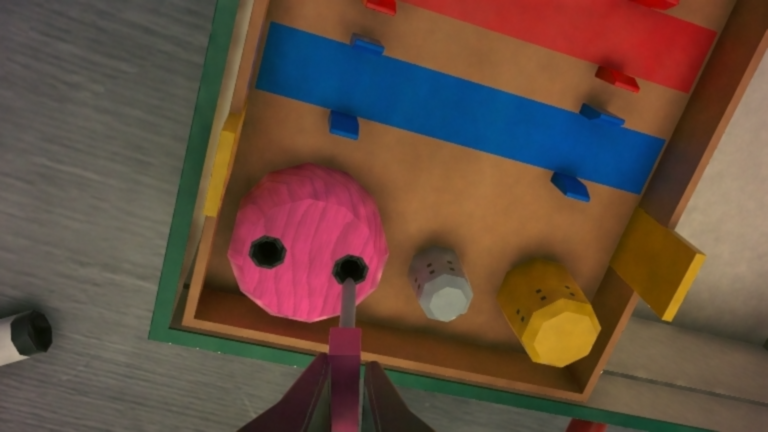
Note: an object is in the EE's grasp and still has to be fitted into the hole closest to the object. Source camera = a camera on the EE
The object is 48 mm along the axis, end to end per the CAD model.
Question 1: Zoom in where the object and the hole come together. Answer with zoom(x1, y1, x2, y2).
zoom(300, 220, 420, 340)
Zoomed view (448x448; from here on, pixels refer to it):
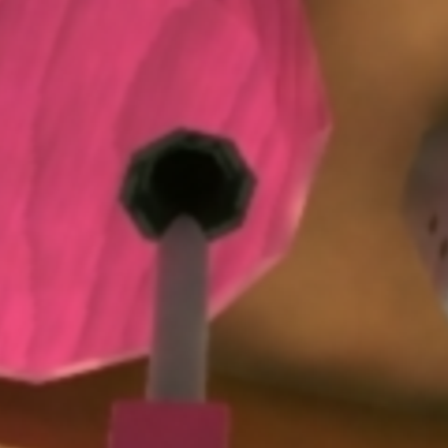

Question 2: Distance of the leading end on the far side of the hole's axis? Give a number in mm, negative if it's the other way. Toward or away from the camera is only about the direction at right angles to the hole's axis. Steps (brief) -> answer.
Leading end at [185, 222], hole at [188, 189]
Gap along the axis ≈ 0.9 mm
Pushed straight in, it lands at [184, 216]
Its miss has a component of 26.1 px away from the camera
Scale that way ≈ 11.46 px/mm
Offset = 26.1 / 11.46 = 2.3 mm
Answer: 2.3

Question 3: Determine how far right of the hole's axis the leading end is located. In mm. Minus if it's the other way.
-0.6

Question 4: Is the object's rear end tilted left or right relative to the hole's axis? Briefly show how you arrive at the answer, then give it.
Leading end at [185, 222]
20 mm back along its center line: [177, 374]
If it were straight, that would be at [203, 361]
The difference has a component of 28.1 px left
At about 14.48 px/mm, that's 28.1 / 14.48 = 1.9 mm
Its rear end leans asin(1.9 / 20) = 5° that way, so its leading end points right
Answer: Left

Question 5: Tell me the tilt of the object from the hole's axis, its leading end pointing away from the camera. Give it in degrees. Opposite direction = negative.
-2

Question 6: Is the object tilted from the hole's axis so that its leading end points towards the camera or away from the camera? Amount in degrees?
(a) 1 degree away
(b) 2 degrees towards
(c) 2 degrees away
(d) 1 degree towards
b
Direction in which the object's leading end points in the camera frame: [-0.02, -0.44, 0.90]
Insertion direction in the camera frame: [-0.11, -0.39, 0.91]
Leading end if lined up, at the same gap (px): [188, 195]
